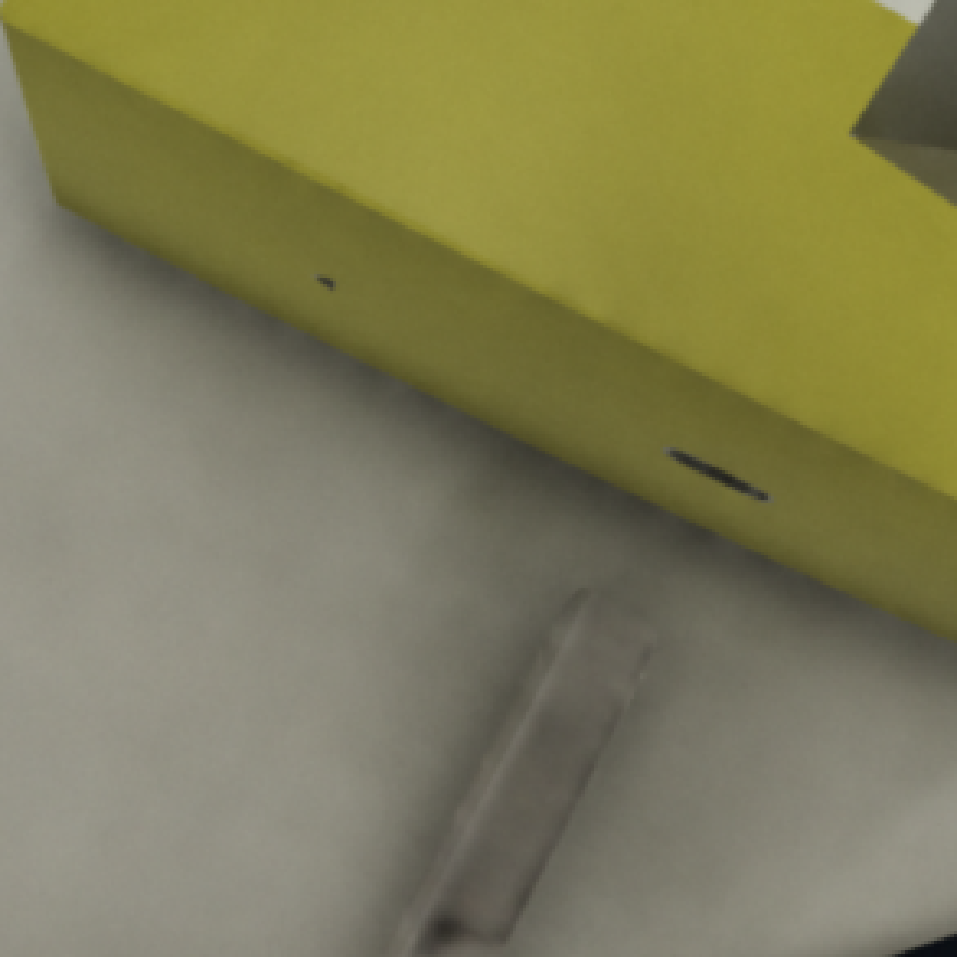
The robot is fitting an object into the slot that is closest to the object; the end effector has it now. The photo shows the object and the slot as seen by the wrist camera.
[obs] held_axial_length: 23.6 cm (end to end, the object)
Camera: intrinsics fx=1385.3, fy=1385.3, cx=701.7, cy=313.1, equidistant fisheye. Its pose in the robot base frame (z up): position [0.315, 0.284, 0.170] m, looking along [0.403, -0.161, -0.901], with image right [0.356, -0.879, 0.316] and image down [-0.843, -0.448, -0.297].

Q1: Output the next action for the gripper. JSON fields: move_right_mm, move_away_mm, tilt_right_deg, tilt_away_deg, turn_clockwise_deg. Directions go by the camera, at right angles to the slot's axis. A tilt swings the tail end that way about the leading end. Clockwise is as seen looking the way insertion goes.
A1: {"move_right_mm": 4.6, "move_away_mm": -2.8, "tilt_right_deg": 4, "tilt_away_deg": 5, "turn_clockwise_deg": 0}
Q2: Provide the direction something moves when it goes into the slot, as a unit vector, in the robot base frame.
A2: [1.00, 0.00, 0.00]
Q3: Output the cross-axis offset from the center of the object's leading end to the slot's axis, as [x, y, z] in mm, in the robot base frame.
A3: [0.0, -3.9, 3.7]
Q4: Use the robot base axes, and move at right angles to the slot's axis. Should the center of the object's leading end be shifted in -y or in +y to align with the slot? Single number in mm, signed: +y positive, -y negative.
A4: -4
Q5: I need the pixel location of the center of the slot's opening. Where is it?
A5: (717, 475)
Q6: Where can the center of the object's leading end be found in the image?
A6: (619, 609)
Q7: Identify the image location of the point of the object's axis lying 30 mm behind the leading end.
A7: (497, 846)
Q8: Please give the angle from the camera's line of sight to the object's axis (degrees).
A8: 74°
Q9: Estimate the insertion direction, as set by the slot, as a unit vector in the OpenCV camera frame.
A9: [0.36, -0.84, 0.40]
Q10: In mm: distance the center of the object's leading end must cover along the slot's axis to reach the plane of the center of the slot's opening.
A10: 18 mm
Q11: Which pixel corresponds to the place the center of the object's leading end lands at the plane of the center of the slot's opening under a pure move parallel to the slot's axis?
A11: (678, 466)
